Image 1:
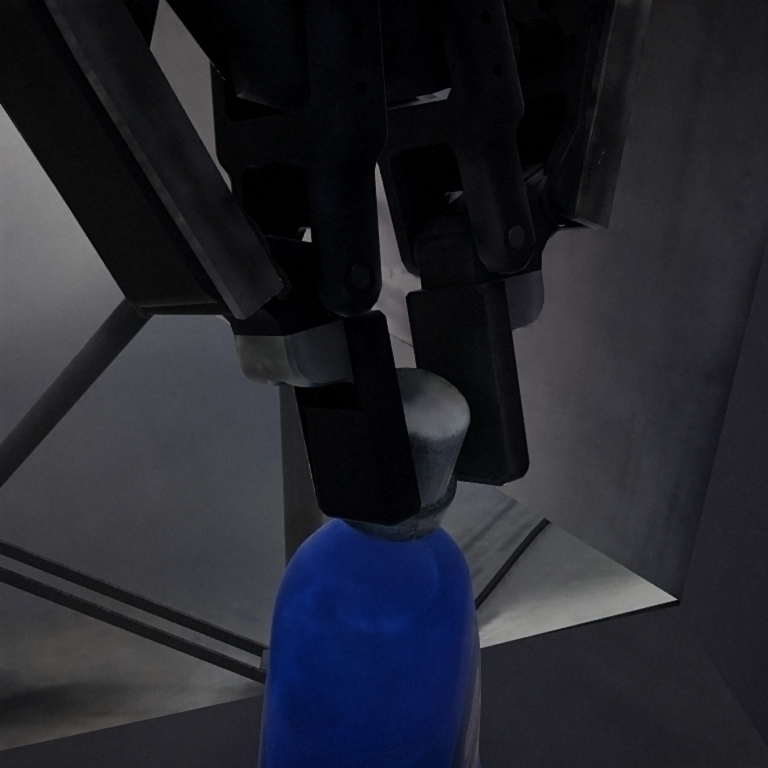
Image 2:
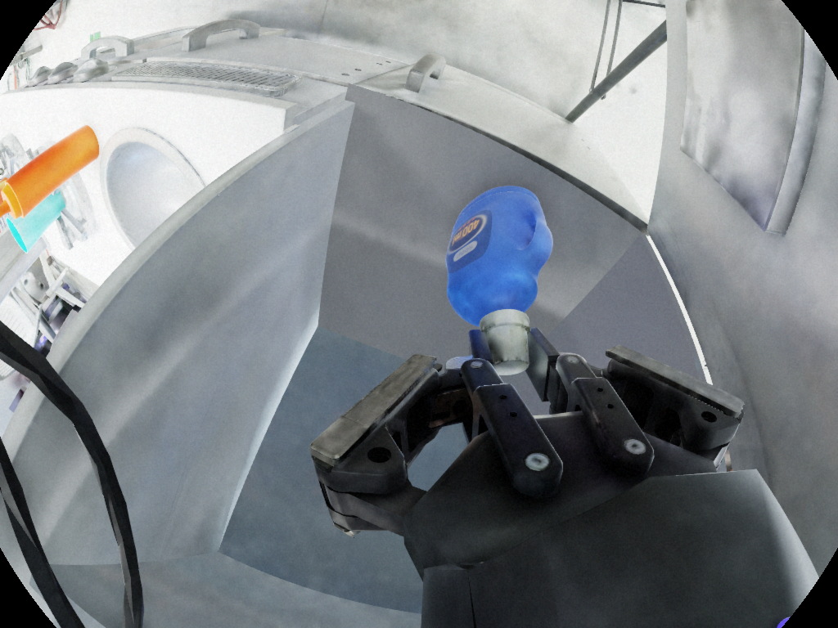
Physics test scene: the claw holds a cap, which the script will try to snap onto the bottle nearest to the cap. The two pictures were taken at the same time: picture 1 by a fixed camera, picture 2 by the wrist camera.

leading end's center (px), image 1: (384, 492)
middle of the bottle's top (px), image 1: (376, 545)
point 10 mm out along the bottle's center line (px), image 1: (378, 508)
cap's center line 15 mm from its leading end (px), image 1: (405, 439)
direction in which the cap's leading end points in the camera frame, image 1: [-0.27, 0.72, 0.64]
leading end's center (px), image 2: (504, 322)
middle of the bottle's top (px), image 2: (493, 316)
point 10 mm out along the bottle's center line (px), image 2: (492, 330)
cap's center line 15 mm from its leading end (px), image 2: (507, 349)
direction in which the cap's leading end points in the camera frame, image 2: [0.03, -0.85, 0.53]
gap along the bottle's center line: 8 mm
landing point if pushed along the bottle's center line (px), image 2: (504, 311)
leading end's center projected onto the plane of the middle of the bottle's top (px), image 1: (383, 520)
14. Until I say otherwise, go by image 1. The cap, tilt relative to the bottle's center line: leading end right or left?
left
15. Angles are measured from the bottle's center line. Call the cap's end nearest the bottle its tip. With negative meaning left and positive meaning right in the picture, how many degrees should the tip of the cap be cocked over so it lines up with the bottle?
14°
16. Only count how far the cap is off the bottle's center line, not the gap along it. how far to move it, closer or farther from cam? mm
closer, 7 mm
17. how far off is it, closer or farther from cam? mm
farther, 7 mm
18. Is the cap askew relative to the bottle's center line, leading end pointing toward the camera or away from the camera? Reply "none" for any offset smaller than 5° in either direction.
none
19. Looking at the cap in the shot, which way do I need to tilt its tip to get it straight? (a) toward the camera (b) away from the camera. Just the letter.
a
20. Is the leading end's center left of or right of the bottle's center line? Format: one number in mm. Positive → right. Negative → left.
1
